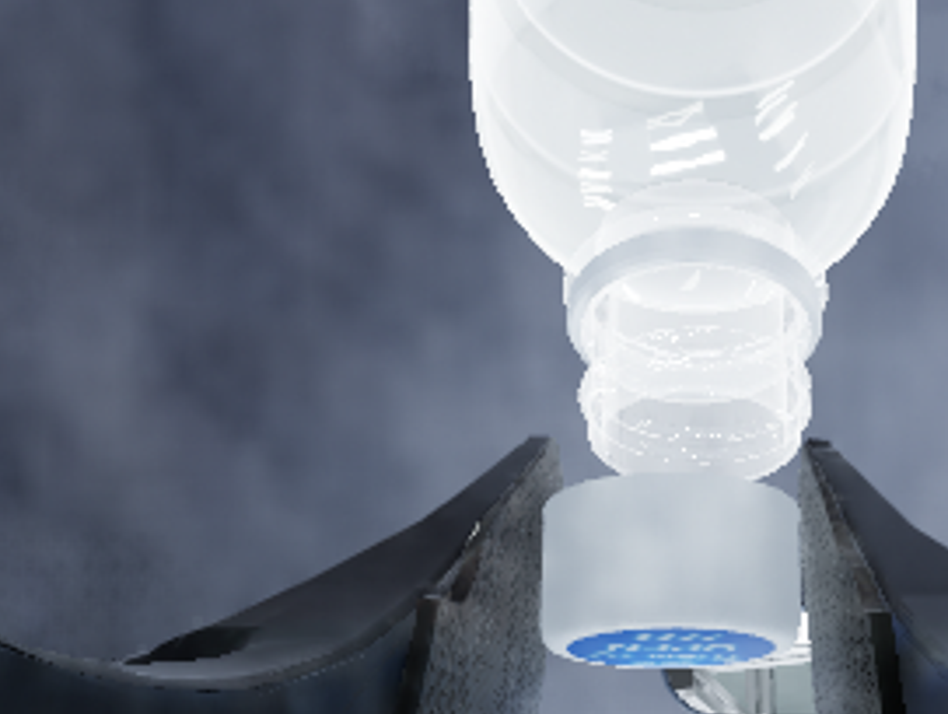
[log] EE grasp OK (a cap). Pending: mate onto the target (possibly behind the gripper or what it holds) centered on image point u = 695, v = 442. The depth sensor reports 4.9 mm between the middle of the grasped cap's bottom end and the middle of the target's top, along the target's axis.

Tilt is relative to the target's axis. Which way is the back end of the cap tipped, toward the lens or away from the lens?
Away from the lens
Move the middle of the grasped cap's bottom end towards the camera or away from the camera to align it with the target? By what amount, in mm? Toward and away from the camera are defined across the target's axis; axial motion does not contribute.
9.1 mm towards
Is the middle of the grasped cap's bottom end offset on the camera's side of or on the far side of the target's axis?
Far side
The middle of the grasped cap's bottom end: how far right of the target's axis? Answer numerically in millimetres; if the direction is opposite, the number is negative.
-2.8
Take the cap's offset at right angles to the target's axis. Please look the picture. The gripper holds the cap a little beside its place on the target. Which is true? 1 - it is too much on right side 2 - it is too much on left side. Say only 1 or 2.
2
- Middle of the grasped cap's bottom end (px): [671, 514]
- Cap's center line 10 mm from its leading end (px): [671, 595]
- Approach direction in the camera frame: [-0.02, -0.88, 0.47]
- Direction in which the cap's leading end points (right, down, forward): [-0.02, -0.94, 0.34]
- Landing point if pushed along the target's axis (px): [672, 479]
